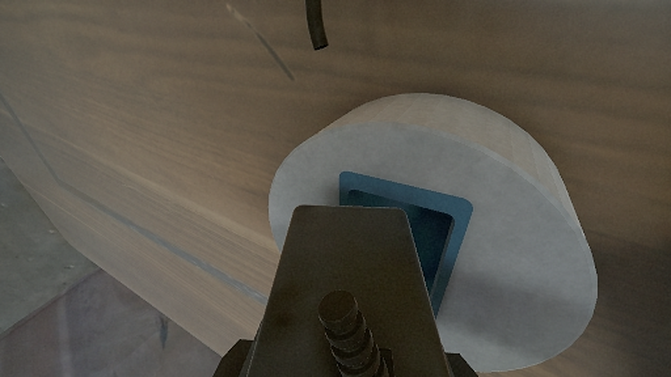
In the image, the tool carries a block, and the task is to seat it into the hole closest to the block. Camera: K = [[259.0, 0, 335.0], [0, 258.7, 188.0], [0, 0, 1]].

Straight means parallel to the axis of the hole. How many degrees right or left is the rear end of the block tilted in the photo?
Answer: 24° right.
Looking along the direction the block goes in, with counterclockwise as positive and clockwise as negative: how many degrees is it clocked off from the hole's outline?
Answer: -2°
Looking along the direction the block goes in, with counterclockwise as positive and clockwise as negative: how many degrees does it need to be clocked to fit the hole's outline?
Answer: 2°
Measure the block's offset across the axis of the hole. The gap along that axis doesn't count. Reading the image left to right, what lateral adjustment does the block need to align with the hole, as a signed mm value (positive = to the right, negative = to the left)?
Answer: +11.6 mm
